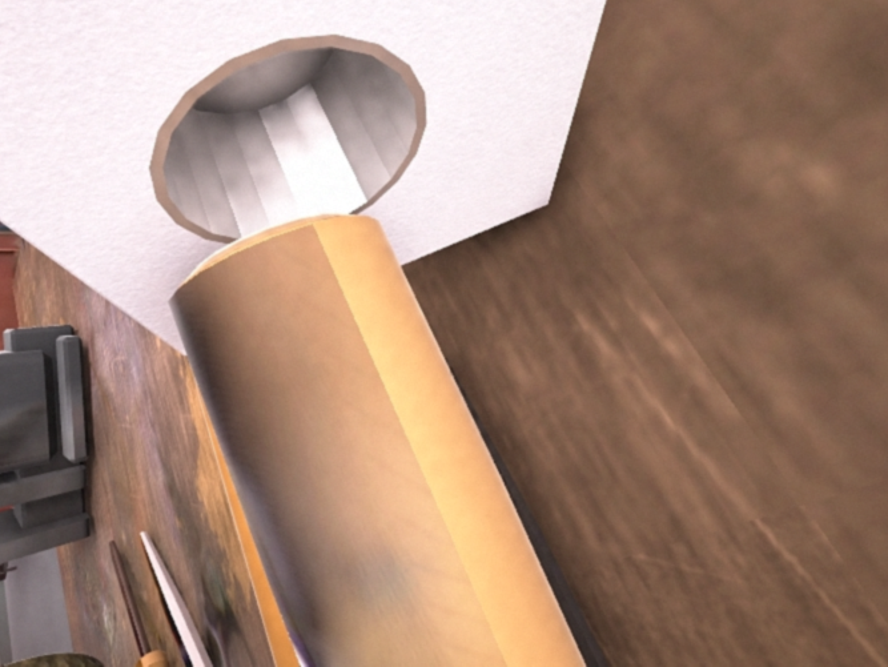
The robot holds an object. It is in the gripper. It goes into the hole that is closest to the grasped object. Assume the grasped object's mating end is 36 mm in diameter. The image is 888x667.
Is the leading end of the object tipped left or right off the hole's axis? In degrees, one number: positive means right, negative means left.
-1

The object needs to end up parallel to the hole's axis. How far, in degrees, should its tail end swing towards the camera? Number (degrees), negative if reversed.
18

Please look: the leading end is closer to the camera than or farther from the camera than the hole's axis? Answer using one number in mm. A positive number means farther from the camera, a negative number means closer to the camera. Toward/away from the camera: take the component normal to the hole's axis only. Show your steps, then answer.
Leading end at (271, 250), hole at (298, 159)
Gap along the axis ≈ 10.5 mm
Pushed straight in, it lands at (253, 200)
Its miss has a component of 22.3 px farther from the camera
Scale that way ≈ 3.95 px/mm
Offset = 22.3 / 3.95 = 5.6 mm
=> 5.6

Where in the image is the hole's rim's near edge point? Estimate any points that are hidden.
(265, 57)

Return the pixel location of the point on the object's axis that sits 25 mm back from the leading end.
(333, 397)

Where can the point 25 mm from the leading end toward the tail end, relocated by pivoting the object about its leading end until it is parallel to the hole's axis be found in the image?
(324, 392)
